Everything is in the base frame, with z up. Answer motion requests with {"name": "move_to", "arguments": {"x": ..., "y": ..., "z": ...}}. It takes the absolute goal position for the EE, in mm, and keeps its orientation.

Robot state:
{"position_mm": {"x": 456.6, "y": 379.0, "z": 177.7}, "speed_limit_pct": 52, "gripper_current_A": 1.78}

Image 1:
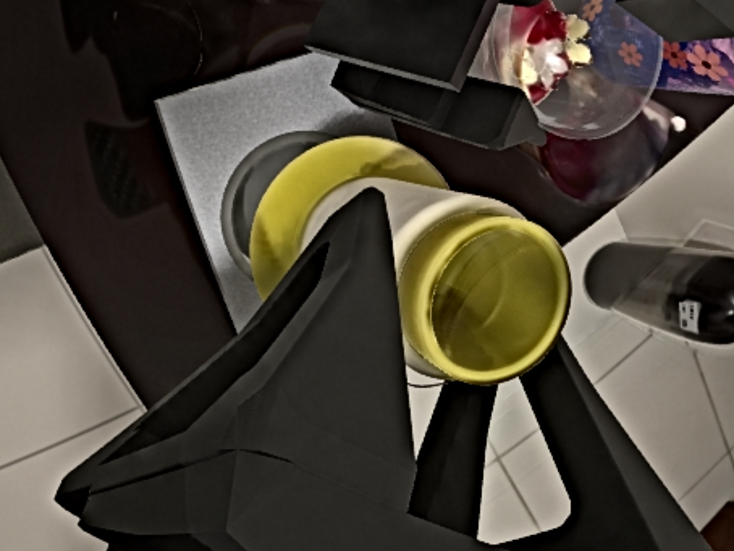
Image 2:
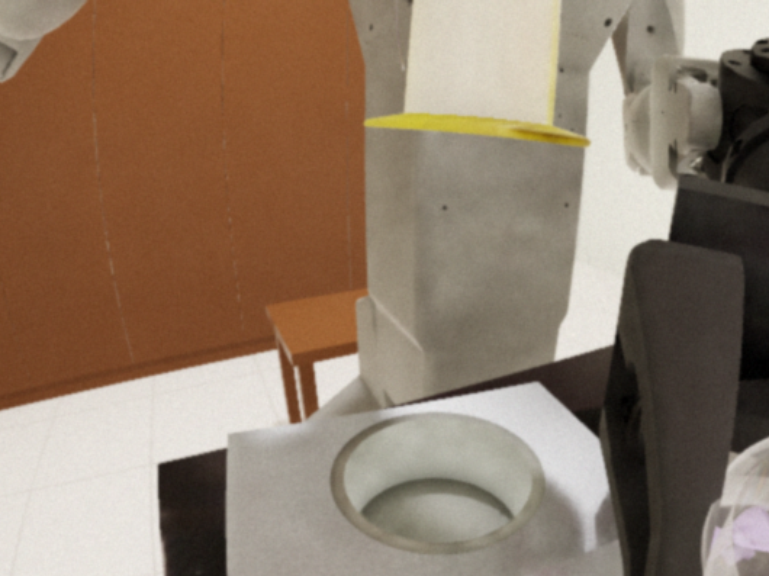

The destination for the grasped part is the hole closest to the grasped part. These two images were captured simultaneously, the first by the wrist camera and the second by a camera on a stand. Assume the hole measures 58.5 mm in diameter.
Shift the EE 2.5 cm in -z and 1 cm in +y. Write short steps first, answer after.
Now at {"x": 456.6, "y": 379.0, "z": 177.7}
Move by {"x": 0.0, "y": 10.0, "z": -25.0}
x: 456.6 + 0.0 = 456.6
y: 379.0 + 10.0 = 389.0
z: 177.7 - 25.0 = 152.7
So: {"name": "move_to", "arguments": {"x": 456.6, "y": 389.0, "z": 152.7}}
